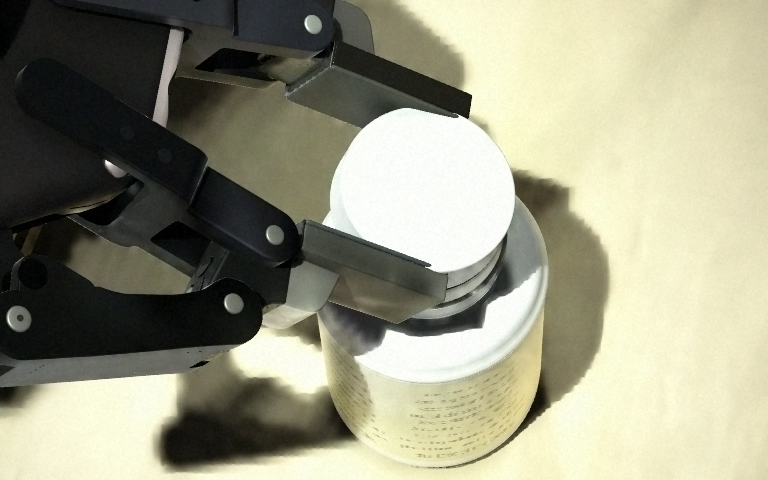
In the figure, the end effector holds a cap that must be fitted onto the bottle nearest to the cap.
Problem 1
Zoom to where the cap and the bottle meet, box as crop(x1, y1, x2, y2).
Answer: crop(300, 70, 610, 380)
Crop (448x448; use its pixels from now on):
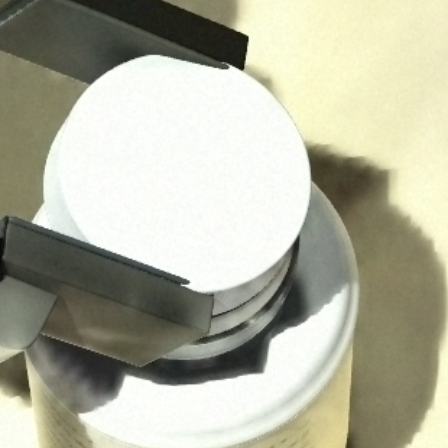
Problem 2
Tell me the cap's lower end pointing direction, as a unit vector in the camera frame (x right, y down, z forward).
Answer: [-0.20, 0.36, 0.91]
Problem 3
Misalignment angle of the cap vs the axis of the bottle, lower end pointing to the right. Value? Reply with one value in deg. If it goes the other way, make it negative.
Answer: -14
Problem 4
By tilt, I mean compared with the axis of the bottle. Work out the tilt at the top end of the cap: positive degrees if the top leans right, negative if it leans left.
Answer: +14°
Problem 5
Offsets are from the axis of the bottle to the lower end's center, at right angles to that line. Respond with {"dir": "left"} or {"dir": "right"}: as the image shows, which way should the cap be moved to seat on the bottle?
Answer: {"dir": "right"}
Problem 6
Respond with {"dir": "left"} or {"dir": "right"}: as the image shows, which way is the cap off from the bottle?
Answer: {"dir": "left"}
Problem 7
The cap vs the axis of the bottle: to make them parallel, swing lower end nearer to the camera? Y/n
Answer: Yes
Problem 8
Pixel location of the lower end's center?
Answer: [170, 197]
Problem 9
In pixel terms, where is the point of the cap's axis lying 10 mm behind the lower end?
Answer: [184, 173]
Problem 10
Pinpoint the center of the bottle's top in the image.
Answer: [183, 220]
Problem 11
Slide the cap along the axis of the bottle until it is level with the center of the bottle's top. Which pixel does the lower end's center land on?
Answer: [171, 220]
